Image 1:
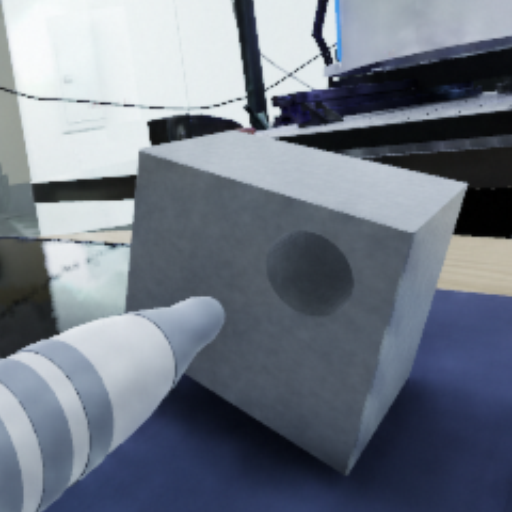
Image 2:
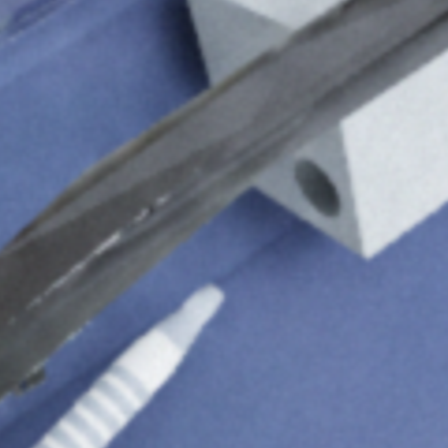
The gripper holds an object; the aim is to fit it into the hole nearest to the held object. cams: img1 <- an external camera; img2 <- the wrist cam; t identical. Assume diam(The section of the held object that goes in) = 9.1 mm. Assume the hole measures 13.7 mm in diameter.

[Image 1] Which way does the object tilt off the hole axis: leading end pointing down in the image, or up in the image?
down

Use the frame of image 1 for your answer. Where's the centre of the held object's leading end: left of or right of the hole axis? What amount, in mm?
right, 1.4 mm

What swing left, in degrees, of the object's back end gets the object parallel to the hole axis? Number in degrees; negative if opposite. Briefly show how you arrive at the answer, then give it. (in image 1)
Leading end at (210, 312)
20 mm back along its center line: (98, 381)
If it were straight, that would be at (74, 400)
The difference has a component of 25.5 px right
At about 10.3 px/mm, that's 25.5 / 10.3 = 2.5 mm
Its back end leans asin(2.5 / 20) = 7° that way, so its leading end points left
So: 7

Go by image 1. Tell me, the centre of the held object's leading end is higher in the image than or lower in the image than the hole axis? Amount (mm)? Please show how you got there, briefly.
Leading end at (210, 312), hole at (307, 273)
Gap along the axis ≈ 29.3 mm
Pushed straight in, it lands at (319, 242)
Its miss has a component of 34.2 px up in the image
Scale that way ≈ 6.11 px/mm
Offset = 34.2 / 6.11 = 5.6 mm
So: higher, 5.6 mm
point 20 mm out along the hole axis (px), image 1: (240, 322)
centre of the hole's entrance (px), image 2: (317, 188)
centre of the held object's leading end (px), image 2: (217, 289)
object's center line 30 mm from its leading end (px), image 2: (110, 403)
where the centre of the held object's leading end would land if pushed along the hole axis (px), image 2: (337, 203)
